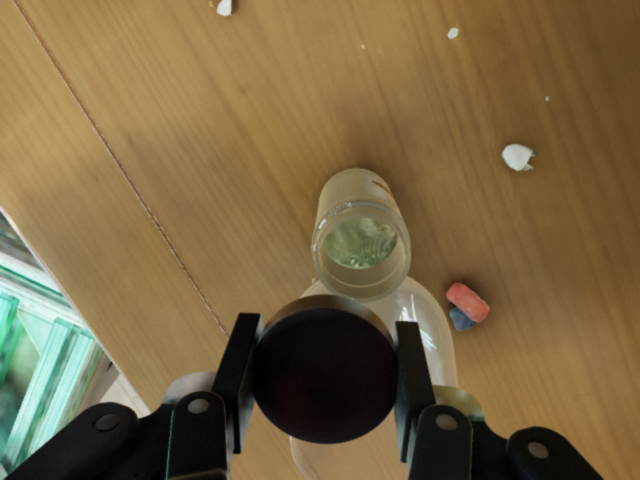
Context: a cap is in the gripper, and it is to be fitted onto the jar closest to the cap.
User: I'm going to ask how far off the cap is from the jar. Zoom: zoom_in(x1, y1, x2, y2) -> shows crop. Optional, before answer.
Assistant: zoom_in(130, 150, 460, 480)
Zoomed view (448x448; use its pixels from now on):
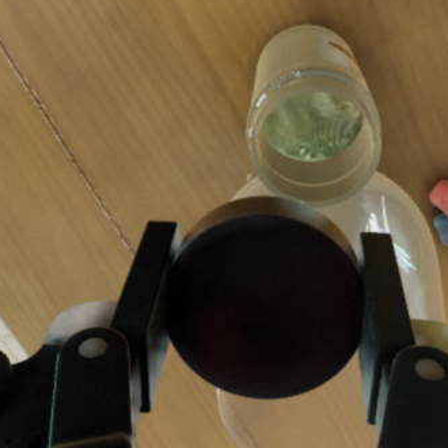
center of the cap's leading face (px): (265,284)
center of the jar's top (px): (315,148)
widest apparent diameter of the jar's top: 132 px
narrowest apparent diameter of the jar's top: 120 px
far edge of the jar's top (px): (315,208)
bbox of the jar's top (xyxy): [249, 85, 380, 207]
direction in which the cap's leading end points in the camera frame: [0.05, -0.24, 0.97]
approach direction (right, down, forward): [0.04, -0.33, 0.94]
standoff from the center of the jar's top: 45 mm
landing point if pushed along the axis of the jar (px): (270,197)
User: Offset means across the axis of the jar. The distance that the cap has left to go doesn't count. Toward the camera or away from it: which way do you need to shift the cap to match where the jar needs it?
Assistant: Toward
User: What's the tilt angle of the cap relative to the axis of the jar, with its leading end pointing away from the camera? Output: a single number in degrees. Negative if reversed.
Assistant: 6
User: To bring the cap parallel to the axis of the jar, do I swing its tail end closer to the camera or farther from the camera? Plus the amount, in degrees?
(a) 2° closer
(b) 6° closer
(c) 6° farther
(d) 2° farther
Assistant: c
